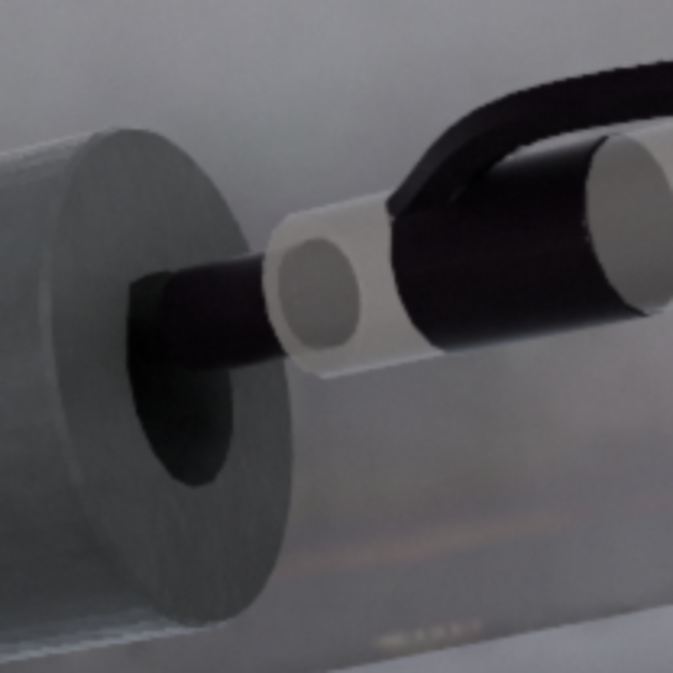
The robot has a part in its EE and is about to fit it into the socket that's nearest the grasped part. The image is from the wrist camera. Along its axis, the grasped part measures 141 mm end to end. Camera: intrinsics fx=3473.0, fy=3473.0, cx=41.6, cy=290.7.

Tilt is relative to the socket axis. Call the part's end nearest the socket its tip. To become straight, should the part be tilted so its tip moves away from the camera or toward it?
It should be tilted so its tip moves toward the camera.
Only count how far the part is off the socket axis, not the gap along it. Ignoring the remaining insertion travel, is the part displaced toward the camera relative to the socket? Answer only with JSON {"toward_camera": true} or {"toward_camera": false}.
{"toward_camera": true}
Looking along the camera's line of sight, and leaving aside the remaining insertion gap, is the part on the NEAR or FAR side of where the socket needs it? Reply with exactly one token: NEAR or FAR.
NEAR
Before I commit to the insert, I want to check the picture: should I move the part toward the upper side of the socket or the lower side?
Move it toward the lower side in the picture.
